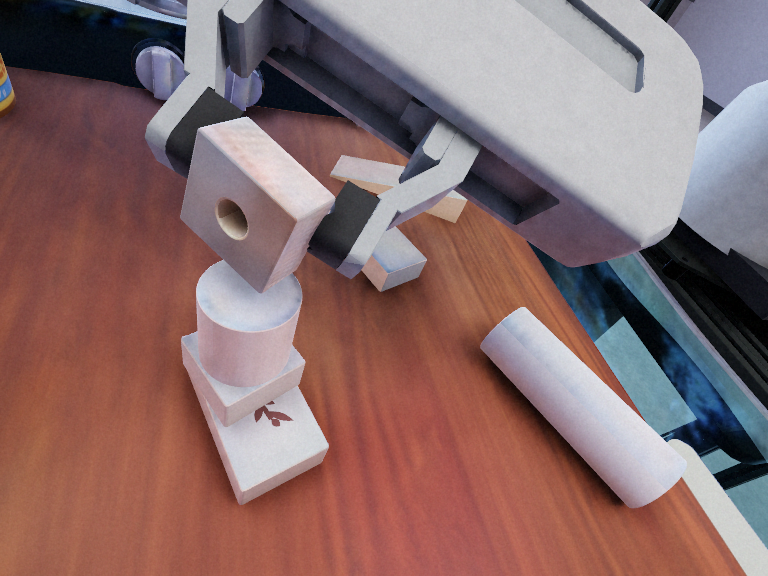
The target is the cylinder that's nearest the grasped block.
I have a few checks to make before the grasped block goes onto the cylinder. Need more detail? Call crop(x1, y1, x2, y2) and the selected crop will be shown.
crop(70, 100, 410, 440)
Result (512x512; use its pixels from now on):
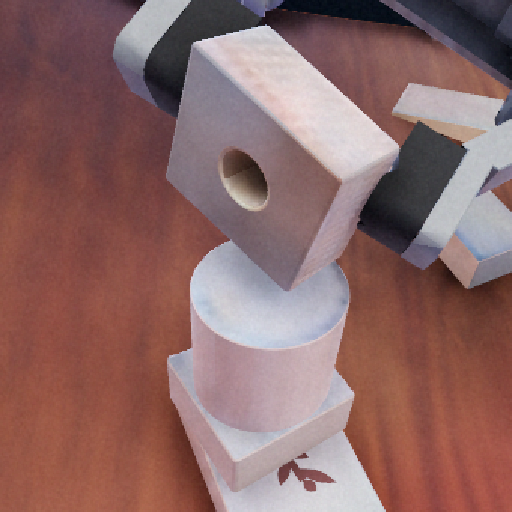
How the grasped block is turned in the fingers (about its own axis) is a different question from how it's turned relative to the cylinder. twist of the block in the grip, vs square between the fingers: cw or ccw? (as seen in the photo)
cw
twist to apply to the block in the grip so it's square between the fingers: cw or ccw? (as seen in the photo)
ccw
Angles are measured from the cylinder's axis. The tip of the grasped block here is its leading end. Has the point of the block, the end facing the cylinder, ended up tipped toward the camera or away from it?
Away from it
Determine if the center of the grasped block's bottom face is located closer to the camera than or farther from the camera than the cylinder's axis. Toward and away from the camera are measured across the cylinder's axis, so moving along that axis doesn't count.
farther
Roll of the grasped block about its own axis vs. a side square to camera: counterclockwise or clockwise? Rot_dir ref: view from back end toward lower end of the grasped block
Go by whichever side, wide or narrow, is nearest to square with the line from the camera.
clockwise
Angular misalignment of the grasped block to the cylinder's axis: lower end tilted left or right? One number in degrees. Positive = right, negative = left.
-11
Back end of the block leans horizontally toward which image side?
Right
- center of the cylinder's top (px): [273, 286]
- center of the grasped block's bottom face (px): [256, 219]
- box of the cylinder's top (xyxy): [189, 233, 350, 349]
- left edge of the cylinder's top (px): [189, 281]
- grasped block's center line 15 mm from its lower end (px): [277, 161]
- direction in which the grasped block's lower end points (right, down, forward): [-0.47, 0.56, 0.68]
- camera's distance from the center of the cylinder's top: 12.4 cm
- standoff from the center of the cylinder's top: 12.5 mm
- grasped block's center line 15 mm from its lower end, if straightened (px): [260, 151]
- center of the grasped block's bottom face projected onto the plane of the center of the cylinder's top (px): [253, 266]
